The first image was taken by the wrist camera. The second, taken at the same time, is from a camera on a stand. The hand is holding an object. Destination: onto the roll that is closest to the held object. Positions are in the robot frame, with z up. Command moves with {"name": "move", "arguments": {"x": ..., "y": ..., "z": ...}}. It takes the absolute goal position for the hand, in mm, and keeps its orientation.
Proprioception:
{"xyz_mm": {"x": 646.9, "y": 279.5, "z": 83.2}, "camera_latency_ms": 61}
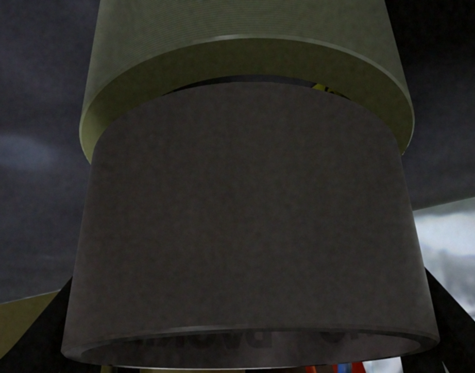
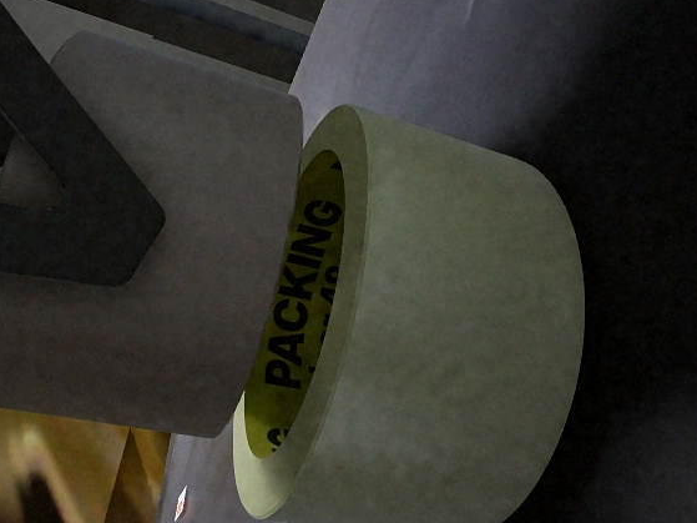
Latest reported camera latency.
61 ms

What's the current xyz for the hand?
{"x": 646.9, "y": 279.5, "z": 83.2}
